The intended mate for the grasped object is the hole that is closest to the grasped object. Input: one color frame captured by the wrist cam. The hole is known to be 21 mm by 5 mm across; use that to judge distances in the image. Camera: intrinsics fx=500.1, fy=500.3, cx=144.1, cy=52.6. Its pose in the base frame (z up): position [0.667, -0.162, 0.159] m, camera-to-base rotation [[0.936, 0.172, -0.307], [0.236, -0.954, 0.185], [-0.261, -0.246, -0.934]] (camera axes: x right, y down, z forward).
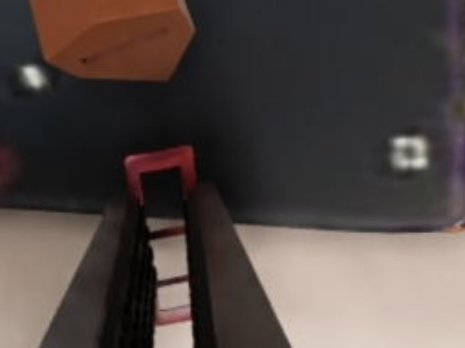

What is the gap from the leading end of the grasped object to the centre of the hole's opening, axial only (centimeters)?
2.29 cm
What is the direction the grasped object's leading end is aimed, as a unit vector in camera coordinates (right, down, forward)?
[-0.18, -0.98, 0.09]
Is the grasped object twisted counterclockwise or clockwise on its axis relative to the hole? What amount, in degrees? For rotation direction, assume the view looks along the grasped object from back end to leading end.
Clockwise, 6°
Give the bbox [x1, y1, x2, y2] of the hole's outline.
[78, 26, 169, 65]
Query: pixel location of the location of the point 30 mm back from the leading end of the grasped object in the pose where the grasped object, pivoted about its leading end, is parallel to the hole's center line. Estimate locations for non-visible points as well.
(198, 283)
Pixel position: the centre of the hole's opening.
(124, 46)
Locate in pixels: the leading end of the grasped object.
(157, 150)
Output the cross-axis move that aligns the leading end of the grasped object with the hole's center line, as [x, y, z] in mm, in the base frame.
[2.0, 1.2, 12.7]
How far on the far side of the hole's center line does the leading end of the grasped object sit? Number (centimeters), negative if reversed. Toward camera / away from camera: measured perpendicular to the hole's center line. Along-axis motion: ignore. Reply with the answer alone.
1.29
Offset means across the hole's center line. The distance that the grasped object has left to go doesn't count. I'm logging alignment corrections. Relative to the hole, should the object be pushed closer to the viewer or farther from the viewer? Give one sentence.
It should be pushed closer to the viewer.
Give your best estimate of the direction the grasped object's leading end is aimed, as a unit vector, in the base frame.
[-0.37, 0.91, 0.21]
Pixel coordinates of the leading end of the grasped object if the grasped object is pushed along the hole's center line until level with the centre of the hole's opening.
(130, 62)
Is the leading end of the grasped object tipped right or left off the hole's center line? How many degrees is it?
Right, 7°
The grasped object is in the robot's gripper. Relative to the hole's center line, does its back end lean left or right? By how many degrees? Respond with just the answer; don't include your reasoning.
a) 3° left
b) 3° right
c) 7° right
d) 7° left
d
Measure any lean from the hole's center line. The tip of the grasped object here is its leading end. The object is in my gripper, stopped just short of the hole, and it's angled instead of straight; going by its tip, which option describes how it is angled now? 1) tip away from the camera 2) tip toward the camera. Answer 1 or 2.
2
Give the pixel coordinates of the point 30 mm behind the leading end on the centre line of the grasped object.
(181, 279)
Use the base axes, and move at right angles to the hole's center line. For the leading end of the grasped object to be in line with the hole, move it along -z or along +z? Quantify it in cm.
+z, 1.27 cm
